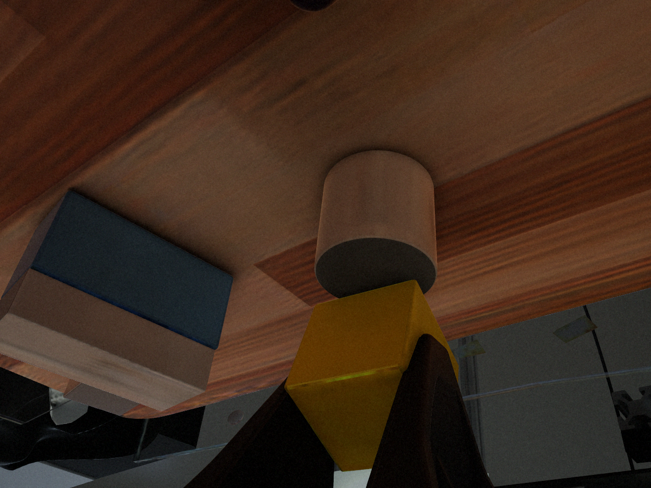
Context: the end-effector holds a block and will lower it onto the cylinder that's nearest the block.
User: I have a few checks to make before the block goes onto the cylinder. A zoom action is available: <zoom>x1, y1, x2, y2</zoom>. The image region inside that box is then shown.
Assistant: <zoom>220, 168, 540, 488</zoom>
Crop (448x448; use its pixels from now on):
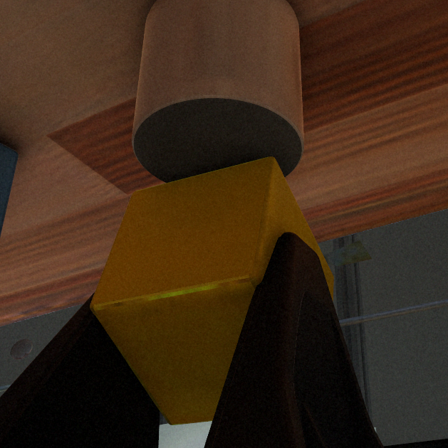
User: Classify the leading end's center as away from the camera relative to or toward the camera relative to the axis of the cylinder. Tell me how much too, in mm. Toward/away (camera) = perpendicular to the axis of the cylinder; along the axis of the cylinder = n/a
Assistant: 15 mm away
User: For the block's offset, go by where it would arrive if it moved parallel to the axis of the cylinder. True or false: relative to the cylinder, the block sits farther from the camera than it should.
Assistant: True
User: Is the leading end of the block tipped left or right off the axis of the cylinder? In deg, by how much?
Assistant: 7° right
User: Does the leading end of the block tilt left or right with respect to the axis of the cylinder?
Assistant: right
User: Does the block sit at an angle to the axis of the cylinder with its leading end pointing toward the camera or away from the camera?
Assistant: away
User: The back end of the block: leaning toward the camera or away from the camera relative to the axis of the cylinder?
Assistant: toward
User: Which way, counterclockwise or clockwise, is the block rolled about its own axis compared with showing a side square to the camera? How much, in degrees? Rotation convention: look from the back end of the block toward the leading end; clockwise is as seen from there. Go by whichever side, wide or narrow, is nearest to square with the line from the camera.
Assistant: 32° counterclockwise
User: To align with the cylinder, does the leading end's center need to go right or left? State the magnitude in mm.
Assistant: 3 mm left
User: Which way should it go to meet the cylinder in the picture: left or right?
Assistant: Left
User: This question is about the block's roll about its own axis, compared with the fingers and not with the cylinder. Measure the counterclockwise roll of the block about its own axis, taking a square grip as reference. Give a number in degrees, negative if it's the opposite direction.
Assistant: 0
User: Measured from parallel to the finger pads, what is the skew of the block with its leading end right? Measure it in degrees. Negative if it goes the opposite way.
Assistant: 0
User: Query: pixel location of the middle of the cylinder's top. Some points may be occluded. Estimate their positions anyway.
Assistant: [216, 150]
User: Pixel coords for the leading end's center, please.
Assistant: [233, 233]
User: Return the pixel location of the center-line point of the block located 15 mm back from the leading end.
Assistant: [221, 292]
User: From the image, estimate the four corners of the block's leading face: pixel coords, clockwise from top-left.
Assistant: [131, 190], [275, 153], [335, 275], [197, 300]
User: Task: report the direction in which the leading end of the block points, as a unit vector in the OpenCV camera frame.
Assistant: [0.22, -0.54, 0.81]
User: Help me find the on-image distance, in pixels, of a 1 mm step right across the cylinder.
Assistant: 5.7
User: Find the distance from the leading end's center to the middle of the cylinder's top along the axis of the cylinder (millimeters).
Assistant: 8
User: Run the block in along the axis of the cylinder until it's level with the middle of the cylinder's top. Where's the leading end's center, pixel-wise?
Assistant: [234, 196]
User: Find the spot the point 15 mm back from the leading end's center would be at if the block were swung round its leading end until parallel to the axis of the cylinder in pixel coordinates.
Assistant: [231, 309]
